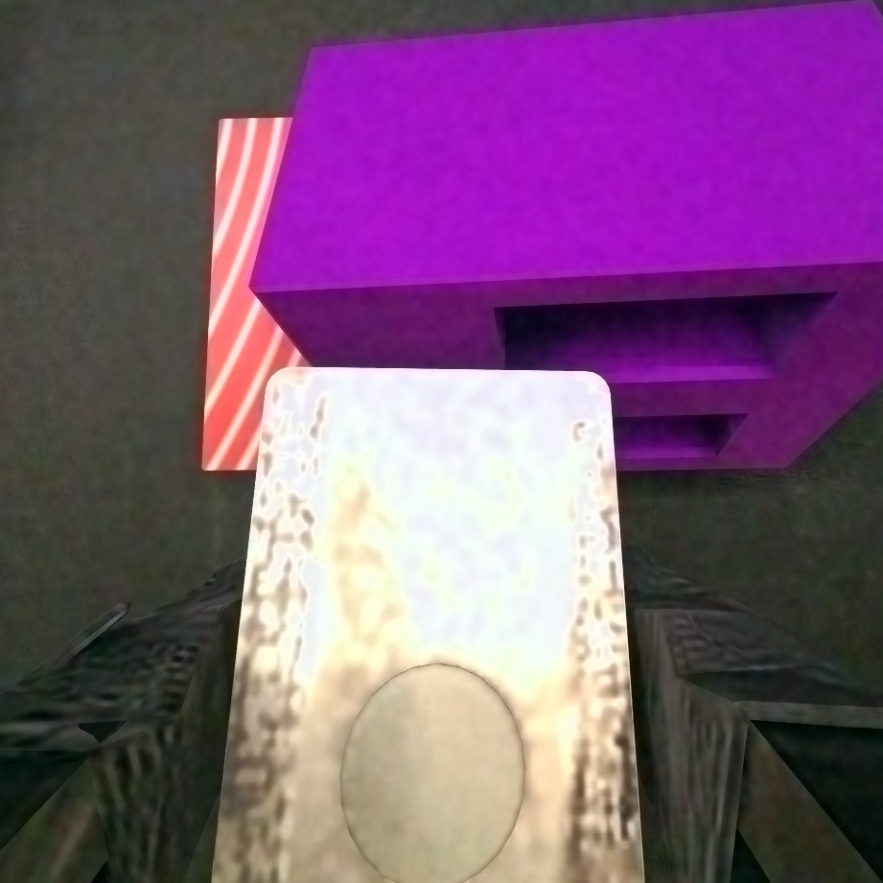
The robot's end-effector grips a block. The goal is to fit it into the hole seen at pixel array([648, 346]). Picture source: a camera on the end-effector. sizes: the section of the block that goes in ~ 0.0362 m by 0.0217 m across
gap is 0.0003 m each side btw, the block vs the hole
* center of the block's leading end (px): (441, 383)
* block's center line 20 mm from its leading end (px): (436, 562)
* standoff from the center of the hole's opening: 4.4 mm
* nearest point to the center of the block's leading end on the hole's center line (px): (653, 379)
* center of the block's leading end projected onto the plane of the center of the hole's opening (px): (442, 351)

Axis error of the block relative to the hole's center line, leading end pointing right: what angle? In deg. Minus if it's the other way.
2

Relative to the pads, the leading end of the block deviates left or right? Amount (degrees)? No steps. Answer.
0 deg

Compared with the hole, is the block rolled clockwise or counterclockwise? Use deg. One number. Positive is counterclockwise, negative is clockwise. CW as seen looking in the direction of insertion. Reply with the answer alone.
-10

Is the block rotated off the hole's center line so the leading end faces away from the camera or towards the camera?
towards

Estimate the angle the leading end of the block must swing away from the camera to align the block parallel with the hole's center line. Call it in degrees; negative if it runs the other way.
15

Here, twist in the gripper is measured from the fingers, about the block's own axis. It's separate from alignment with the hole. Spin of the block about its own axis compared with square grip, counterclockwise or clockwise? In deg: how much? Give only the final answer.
1 deg clockwise
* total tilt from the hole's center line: 15 deg
